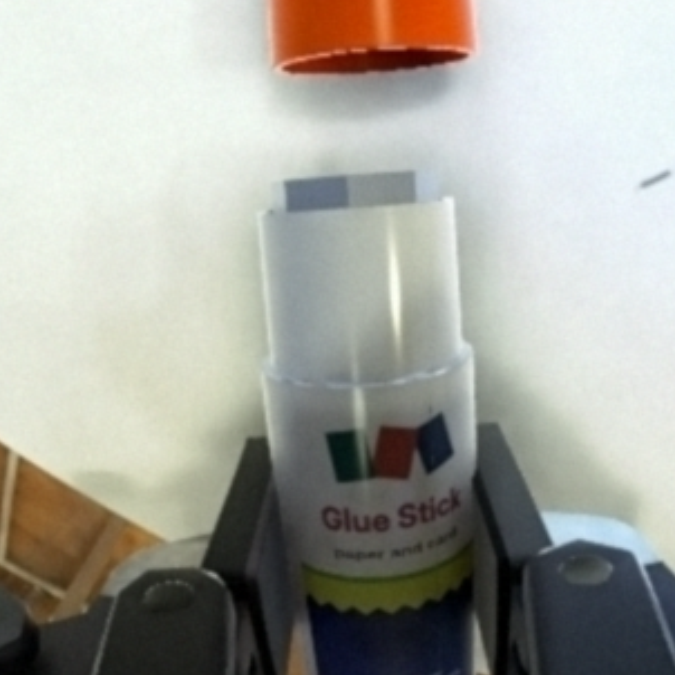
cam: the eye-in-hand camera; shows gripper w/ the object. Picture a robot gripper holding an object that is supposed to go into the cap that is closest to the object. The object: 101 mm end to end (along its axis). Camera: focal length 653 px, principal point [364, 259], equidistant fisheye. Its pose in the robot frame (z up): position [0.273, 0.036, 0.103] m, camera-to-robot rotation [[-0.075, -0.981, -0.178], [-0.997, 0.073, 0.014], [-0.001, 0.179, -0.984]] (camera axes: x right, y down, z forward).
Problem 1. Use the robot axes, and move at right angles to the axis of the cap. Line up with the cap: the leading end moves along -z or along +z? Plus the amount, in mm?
Hard to tell from this view: somewhere between 10.0 mm -z and 1.0 mm +z. A closer look or another angle would help.
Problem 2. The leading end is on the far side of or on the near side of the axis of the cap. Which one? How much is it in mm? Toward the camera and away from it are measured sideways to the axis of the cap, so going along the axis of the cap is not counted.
Unclear from this view: probably between 10.0 mm to the near side and 1.0 mm to the far side. A closer look or another angle would help.
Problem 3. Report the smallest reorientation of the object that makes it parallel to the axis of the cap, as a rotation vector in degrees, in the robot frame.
[0, -4, 0]
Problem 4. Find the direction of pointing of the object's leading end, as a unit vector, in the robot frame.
[1.00, 0.00, -0.07]
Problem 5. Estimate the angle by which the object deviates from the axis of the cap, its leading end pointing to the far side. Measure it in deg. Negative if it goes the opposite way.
3.9
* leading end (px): [353, 175]
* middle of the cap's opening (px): [375, 62]
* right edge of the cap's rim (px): [469, 57]
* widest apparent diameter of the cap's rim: 191 px
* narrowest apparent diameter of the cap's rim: 23 px
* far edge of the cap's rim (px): [374, 72]
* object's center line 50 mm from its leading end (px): [379, 535]
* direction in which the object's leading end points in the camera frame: [-0.07, -0.99, -0.11]
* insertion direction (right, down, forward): [-0.07, -0.98, -0.18]
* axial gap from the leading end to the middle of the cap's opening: 14.9 mm
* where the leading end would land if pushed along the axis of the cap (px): [344, 58]
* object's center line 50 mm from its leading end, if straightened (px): [380, 523]
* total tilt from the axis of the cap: 3.9°
